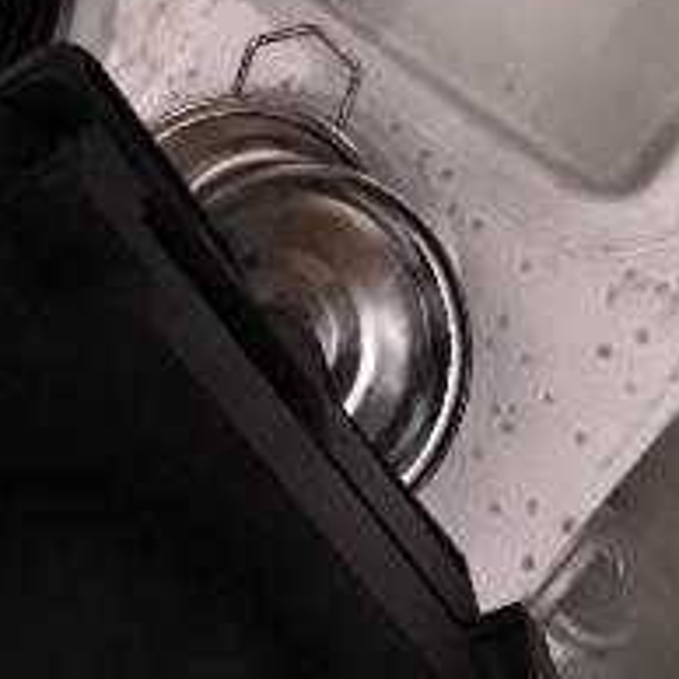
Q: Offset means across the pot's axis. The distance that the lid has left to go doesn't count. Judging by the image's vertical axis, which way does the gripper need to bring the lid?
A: Up
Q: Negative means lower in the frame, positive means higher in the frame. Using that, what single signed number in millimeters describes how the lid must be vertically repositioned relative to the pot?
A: +14.9 mm
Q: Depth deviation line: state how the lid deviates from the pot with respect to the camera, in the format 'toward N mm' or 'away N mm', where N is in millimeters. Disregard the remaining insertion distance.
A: toward 21.2 mm
